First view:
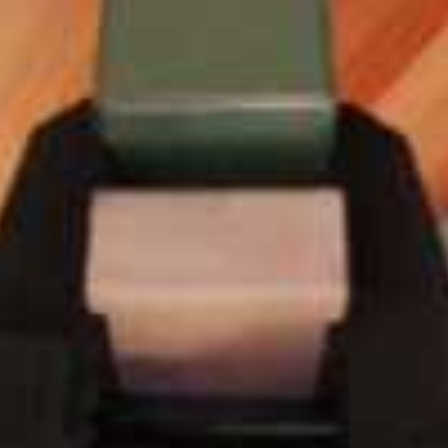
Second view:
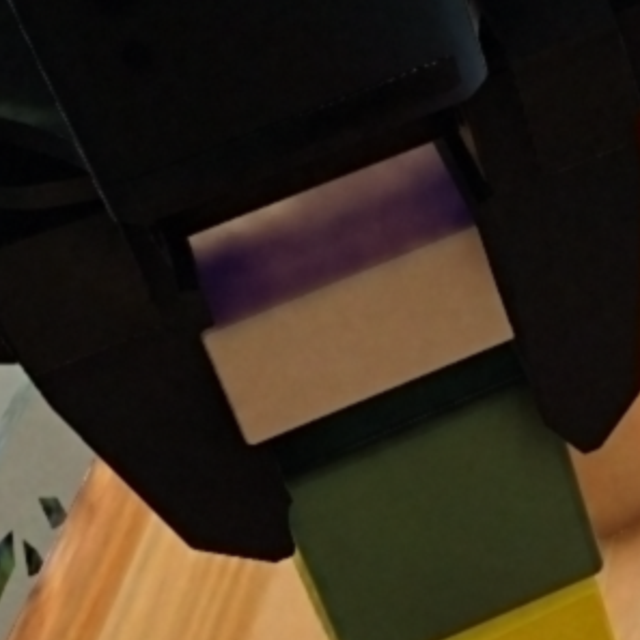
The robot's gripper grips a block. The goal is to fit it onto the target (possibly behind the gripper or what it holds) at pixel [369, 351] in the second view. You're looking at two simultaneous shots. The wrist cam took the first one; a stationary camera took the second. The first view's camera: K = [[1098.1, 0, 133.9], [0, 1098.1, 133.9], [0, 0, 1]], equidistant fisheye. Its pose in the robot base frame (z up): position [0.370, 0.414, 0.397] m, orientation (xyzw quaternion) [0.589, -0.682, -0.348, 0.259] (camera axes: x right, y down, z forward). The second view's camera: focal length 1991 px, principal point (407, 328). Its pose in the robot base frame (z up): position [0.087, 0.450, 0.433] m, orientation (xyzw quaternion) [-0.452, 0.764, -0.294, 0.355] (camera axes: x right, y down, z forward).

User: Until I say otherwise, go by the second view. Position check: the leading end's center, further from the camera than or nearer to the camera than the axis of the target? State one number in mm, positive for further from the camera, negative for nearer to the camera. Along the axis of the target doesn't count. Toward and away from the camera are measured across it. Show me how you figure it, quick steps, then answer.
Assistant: The second view: leading end at (358, 310), target at (369, 351)
The first view: leading end at (219, 250), target at (218, 175)
Let g be the gap along the axis, d the offset away from the second view's camera, and s the offset to the right in the second view
s ≈ 0.4 mm
In the second view it looks 4.2 mm out along the axis: 0.82 g + 0.58 d = 4.2
In the first view it looks 9.6 mm out along the axis: 0.8 g - 0.6 d + 0.01 s = 9.6
Solving: g = 8.5 mm, d = -4.7 mm
=> -4.7
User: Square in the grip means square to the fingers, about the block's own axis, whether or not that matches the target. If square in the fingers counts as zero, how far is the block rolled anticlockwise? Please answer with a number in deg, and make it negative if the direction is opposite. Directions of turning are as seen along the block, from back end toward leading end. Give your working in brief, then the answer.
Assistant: Across its leading end, its midline runs from (220, 367) to (494, 255)
Square in the fingers, that would run from (220, 364) to (495, 257)
So it's rolled about 2° anticlockwise
=> 2
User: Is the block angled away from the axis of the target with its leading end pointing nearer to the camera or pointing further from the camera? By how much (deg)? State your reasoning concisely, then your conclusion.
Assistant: If it were straight, the block would be seen about 56° from end-on
It's seen about 54° from end-on
Its back end leans 56 - 54 = 2° nearer to the camera, so its leading end points further from the camera
=> 2 deg further
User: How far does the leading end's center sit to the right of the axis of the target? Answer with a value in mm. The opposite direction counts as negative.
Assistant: 0.4
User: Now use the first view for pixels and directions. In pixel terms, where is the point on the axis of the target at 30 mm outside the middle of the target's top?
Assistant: (215, 385)
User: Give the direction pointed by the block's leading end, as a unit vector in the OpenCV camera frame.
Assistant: [0.06, -0.79, 0.60]
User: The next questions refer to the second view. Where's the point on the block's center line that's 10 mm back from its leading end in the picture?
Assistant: (328, 233)
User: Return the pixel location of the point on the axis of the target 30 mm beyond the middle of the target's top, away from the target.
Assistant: (280, 115)
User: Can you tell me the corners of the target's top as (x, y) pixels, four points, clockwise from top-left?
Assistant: (210, 334), (459, 231), (547, 369), (268, 486)
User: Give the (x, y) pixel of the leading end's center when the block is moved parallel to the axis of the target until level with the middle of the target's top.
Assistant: (382, 374)
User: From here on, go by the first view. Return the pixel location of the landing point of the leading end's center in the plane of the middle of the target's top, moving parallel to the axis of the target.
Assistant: (220, 196)
